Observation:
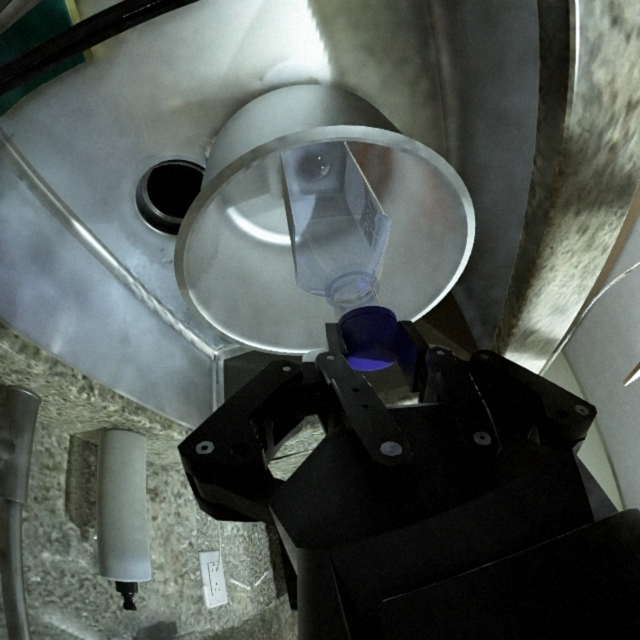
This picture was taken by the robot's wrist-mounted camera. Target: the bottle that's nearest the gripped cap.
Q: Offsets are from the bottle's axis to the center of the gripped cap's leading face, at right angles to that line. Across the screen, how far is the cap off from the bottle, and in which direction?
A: 2.6 mm to the right

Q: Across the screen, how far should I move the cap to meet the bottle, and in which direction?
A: 2.6 mm to the left

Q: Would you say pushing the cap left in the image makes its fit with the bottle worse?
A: No

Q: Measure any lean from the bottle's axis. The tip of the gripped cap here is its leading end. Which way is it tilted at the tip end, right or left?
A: right

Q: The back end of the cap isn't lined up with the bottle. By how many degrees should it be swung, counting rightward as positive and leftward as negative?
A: +7°
